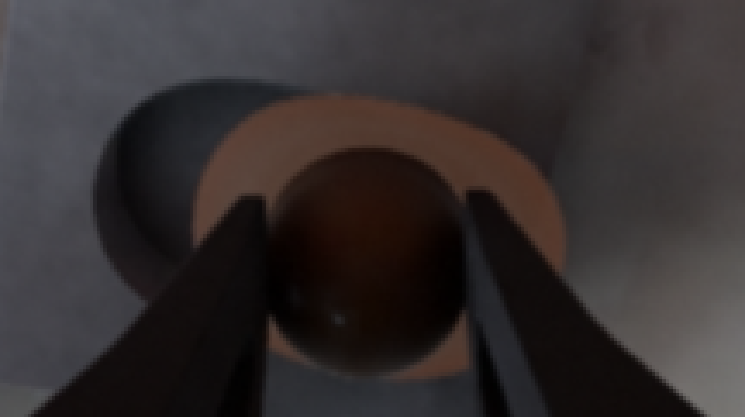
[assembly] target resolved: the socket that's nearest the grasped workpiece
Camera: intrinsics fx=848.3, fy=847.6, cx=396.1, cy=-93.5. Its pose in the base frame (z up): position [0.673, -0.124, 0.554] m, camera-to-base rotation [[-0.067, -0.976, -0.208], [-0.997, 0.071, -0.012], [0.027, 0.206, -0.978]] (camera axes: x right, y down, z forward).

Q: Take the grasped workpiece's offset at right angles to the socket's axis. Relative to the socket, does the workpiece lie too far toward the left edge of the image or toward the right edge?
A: It lies too far toward the right edge.

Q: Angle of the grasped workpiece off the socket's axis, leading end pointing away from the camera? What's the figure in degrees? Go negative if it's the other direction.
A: 4

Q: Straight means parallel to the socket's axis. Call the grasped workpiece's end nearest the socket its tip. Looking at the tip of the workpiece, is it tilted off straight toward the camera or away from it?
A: Away

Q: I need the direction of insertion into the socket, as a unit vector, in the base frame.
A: [0.00, 0.00, -1.00]

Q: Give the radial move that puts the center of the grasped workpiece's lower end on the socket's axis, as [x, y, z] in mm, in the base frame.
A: [1.4, 13.9, 0.0]
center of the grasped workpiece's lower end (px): [380, 232]
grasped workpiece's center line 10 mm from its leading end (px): [381, 274]
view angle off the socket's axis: 32 deg
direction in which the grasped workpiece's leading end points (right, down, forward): [-0.02, -0.13, 0.99]
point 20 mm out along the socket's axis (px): [260, 311]
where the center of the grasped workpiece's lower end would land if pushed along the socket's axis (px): [380, 215]
